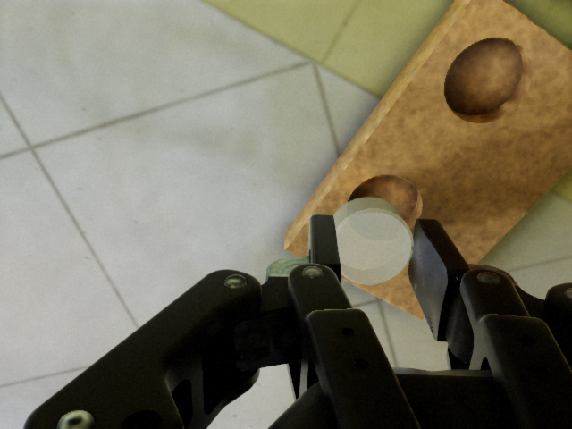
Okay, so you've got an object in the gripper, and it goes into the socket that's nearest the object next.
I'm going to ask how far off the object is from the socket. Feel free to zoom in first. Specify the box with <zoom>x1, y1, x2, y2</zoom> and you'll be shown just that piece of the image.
<zoom>250, 140, 470, 360</zoom>
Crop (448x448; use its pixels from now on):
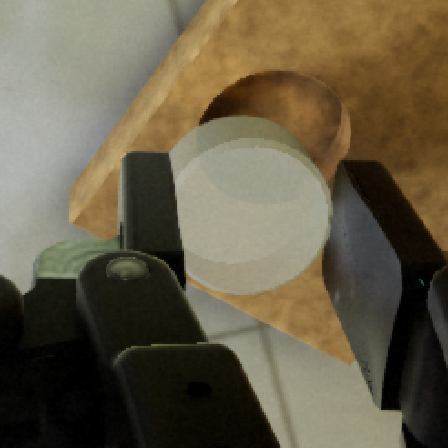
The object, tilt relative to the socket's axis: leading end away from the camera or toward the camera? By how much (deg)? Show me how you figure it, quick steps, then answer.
Leading end at [236, 191]
10 mm back along its center line: [245, 213]
If it were straight, that would be at [244, 224]
The difference has a component of 9.2 px toward the camera
At about 5.12 px/mm, that's 9.2 / 5.12 = 1.8 mm
Its rear end leans asin(1.8 / 10) = 10° that way, so its leading end points away from the camera
Final answer: 10 deg away
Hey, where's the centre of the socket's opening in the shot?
[272, 139]
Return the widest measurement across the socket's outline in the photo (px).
157
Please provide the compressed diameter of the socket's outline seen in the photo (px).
132
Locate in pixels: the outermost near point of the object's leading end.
[214, 119]
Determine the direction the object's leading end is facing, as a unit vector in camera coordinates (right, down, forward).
[0.00, -0.33, 0.94]
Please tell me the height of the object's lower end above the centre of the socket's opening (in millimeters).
13.2
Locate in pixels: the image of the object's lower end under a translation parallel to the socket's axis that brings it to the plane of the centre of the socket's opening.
[227, 152]
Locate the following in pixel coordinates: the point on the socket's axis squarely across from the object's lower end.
[285, 178]
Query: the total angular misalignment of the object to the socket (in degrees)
11
